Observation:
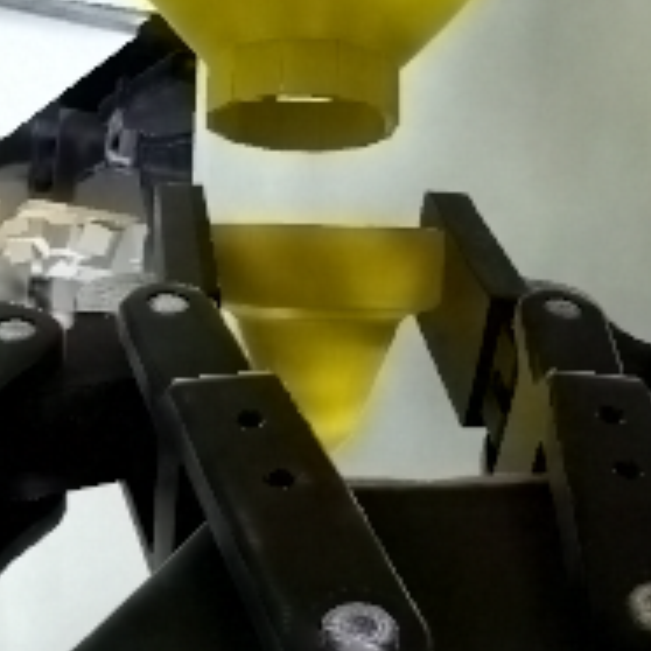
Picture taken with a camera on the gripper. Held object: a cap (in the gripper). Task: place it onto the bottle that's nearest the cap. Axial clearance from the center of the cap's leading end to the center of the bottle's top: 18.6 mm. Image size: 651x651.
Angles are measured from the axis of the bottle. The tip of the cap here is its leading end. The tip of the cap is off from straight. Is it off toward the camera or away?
toward
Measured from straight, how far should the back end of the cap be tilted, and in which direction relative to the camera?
11°, toward the camera
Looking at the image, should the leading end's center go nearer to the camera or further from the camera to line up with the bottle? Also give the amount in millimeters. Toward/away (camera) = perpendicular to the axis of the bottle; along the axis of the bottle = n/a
further, 7 mm
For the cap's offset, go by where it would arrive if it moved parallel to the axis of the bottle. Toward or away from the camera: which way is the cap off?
Toward the camera
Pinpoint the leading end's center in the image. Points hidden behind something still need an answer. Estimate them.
(320,227)
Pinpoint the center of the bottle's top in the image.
(301,125)
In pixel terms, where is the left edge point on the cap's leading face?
(196,224)
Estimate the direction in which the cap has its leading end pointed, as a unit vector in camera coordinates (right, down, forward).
[0.03, -1.00, -0.01]
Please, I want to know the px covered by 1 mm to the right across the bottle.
6.0
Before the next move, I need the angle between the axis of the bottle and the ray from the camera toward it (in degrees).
72°
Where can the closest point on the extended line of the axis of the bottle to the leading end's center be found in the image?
(299,236)
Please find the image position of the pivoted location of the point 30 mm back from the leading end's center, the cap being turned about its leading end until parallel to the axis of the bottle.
(314,422)
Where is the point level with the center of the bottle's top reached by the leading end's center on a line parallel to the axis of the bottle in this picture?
(321,112)
